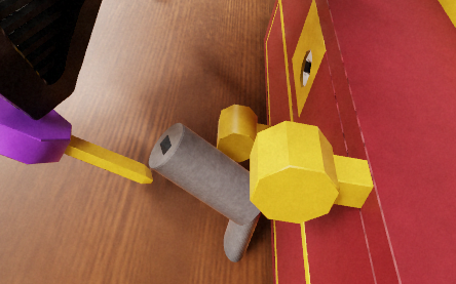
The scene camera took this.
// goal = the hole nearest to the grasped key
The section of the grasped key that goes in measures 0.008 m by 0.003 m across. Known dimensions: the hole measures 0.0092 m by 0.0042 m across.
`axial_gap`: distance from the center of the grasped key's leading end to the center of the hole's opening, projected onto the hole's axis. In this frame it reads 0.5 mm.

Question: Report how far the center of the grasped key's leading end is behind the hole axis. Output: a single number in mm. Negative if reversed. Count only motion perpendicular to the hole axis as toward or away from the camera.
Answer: -6.7
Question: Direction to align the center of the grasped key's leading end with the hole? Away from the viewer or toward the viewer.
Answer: away
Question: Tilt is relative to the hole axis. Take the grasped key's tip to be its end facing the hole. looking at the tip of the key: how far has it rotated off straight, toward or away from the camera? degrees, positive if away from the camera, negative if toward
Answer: -3°
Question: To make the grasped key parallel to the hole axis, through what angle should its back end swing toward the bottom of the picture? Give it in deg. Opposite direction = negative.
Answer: -10
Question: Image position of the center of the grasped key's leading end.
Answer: [151, 177]
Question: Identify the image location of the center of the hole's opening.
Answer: [165, 144]
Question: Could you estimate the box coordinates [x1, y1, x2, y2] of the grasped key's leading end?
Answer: [148, 169, 154, 185]
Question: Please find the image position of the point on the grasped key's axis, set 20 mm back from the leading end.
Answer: [90, 153]
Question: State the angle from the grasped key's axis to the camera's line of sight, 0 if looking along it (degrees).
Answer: 72°
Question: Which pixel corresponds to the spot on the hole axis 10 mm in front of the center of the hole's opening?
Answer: [141, 128]
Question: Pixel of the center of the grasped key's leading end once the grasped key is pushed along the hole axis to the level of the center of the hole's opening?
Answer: [152, 178]
